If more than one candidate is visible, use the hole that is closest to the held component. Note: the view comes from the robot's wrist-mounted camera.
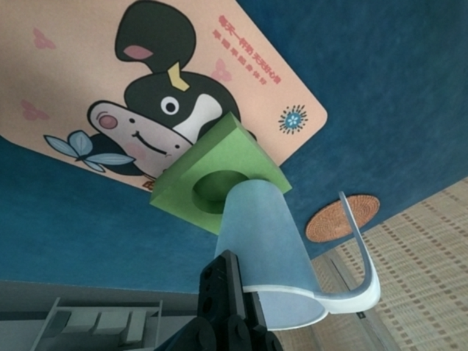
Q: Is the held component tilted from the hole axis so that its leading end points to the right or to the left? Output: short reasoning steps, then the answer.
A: Leading end at (254, 200)
50 mm back along its center line: (258, 240)
If it were straight, that would be at (268, 241)
The difference has a component of 10.4 px to the left
At about 1.12 px/mm, that's 10.4 / 1.12 = 9.3 mm
Its back end leans asin(9.3 / 50) = 11° that way, so its leading end points to the right
=> right

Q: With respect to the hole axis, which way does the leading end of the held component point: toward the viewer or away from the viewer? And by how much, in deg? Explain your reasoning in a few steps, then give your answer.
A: If it were straight, the held component would be seen about 51° from end-on
It's seen about 45° from end-on
Its back end leans 51 - 45 = 6° toward the viewer, so its leading end points away from the viewer
=> away, 6 degrees

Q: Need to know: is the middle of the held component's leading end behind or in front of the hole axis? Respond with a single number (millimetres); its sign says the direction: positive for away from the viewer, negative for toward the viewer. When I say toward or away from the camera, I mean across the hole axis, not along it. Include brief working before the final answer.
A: Leading end at (254, 200), hole at (222, 194)
Gap along the axis ≈ 7.1 mm
Pushed straight in, it lands at (252, 195)
Its miss has a component of 8.6 px away from the viewer
Scale that way ≈ 0.6 px/mm
Offset = 8.6 / 0.6 = 14.3 mm
=> 14.3
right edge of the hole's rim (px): (252, 186)
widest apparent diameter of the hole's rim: 63 px
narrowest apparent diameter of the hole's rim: 43 px
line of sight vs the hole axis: 47 degrees
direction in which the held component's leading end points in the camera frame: [0.03, -0.59, 0.81]
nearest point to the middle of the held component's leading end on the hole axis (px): (223, 199)
